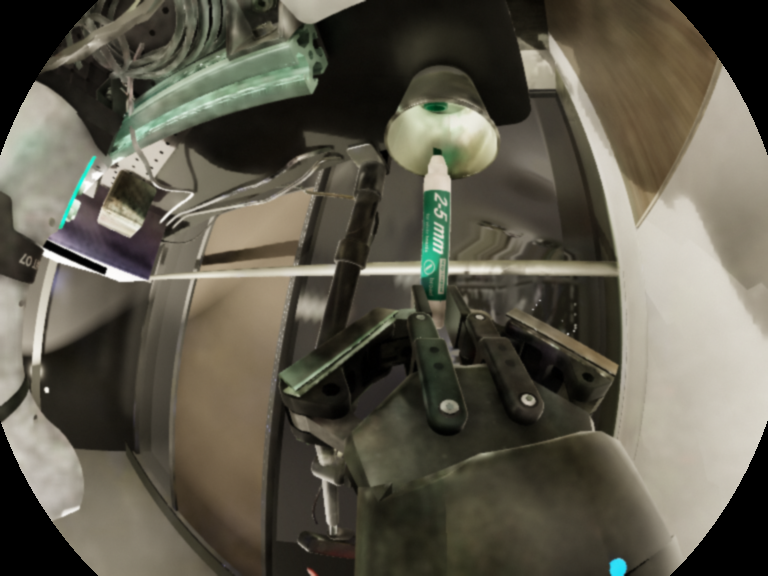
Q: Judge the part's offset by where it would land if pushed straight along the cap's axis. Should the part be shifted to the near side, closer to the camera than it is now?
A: No
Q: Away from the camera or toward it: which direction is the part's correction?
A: Away from the camera.
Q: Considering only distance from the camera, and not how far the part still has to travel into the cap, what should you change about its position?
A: Move it farther from the camera
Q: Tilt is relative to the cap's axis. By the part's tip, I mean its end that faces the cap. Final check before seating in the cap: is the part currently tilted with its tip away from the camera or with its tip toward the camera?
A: It is tilted with its tip 13° away from the camera.
